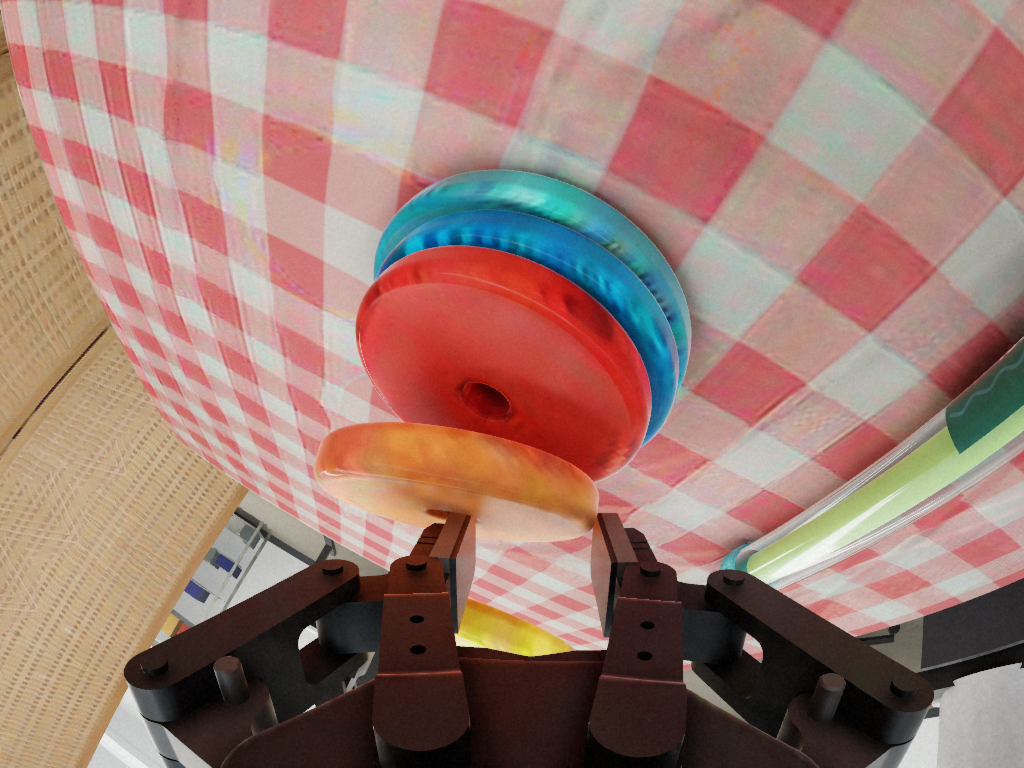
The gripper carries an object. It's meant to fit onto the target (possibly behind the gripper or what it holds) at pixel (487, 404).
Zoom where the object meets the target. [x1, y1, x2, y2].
[340, 240, 800, 700]
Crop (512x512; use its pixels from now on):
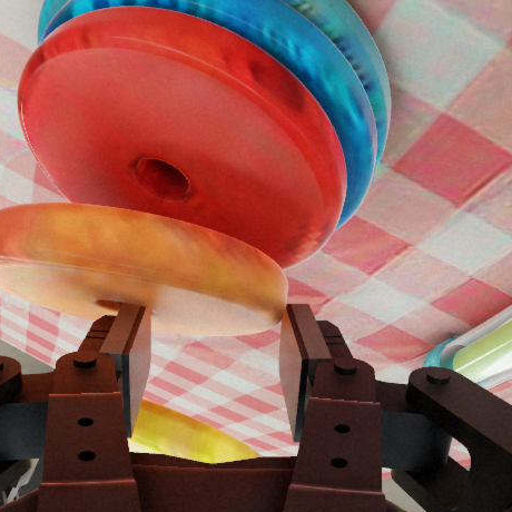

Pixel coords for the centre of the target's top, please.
x=164, y=182

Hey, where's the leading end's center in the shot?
x=132, y=257

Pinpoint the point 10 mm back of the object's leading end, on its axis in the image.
x=126, y=291

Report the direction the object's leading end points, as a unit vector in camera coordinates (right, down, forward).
[0.14, -0.89, 0.42]

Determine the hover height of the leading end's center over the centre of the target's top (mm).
18 mm

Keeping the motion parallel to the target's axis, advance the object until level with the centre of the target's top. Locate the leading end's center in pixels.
x=158, y=207

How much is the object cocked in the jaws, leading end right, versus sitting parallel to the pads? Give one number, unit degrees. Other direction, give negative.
5.8

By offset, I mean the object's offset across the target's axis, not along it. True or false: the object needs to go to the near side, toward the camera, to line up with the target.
True

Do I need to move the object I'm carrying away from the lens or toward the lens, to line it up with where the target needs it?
I need to move it toward the lens.

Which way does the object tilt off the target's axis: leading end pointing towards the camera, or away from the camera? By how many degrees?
Towards, 9.8°

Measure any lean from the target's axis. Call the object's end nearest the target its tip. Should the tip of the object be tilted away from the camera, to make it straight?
Yes
